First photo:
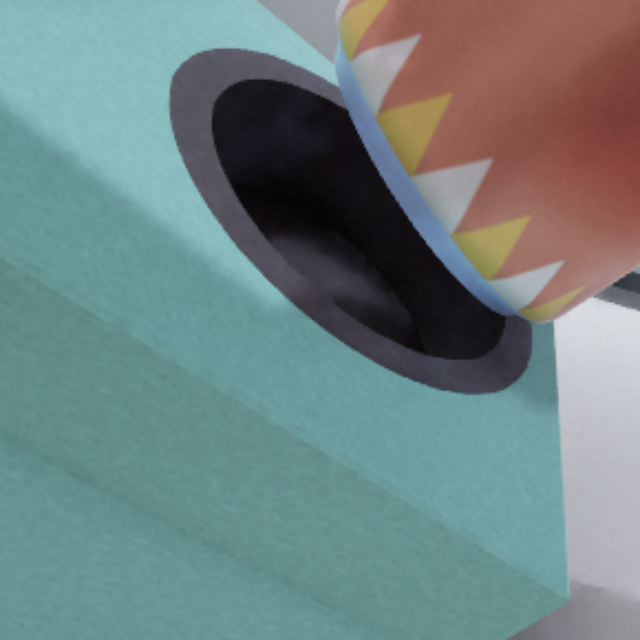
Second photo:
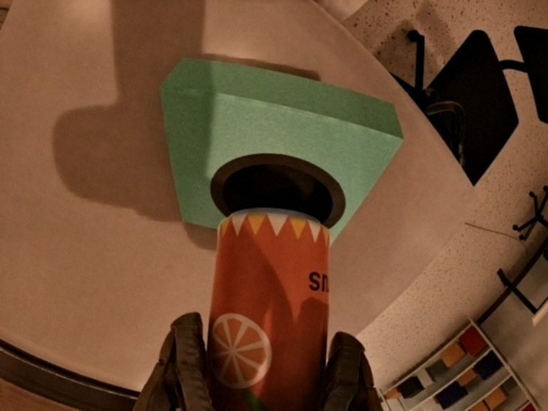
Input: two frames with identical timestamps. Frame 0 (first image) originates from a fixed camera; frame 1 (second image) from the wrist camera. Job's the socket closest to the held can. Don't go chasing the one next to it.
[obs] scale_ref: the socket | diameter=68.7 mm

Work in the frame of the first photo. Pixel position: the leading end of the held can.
(429, 189)
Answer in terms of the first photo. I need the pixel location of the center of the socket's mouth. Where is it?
(374, 216)
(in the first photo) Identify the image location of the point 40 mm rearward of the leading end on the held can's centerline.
(619, 39)
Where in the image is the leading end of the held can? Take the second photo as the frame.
(274, 222)
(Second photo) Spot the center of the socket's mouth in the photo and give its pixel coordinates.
(276, 203)
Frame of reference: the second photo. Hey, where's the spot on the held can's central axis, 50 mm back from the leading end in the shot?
(269, 305)
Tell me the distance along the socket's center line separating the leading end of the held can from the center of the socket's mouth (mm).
10.5 mm
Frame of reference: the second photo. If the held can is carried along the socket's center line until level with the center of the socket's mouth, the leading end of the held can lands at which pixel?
(276, 208)
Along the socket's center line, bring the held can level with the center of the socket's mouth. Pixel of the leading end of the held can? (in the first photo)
(395, 229)
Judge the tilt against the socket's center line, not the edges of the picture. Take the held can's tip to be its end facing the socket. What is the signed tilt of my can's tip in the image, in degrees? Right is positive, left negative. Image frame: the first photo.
-12°
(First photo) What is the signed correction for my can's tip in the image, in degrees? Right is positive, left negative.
12°
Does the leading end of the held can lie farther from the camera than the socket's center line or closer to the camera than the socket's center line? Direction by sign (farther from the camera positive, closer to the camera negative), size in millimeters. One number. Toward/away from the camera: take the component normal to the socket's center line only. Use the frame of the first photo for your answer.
2.1
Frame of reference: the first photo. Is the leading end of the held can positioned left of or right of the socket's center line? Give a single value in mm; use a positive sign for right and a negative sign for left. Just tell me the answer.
4.7
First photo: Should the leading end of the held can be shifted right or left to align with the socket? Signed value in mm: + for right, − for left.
-4.7
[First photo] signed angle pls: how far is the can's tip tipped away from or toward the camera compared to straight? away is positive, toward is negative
-10°
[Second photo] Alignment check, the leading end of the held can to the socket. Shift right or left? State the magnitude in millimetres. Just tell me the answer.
Left, 0.7 mm
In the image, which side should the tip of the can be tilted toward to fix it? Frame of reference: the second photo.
Right
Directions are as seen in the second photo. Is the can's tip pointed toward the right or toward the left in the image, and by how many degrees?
Toward the left, 6°
